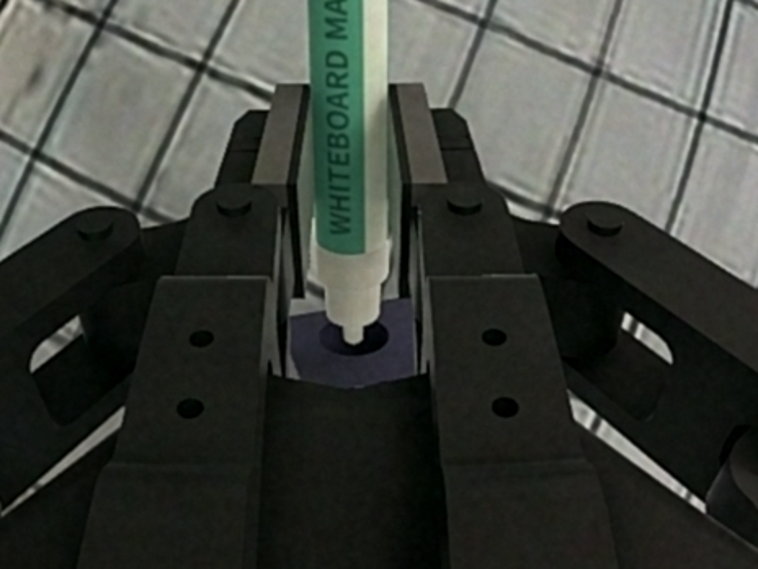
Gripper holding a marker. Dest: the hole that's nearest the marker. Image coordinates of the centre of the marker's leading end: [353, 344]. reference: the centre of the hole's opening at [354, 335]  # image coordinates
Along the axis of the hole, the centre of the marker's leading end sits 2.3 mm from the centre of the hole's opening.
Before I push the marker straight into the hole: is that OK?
No. Swing the marker's tail end 3.0° farther from the camera, pivoting on its leading end. Move the marker 6.9 mm farther from the camera. Then guide it straight in.
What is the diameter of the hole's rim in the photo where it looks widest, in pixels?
71 px
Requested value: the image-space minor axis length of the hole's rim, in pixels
39 px
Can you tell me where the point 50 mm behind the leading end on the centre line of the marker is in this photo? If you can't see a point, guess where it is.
[349, 131]
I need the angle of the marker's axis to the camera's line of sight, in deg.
52.0°
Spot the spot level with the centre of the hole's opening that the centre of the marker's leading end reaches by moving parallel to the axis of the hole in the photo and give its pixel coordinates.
[353, 353]
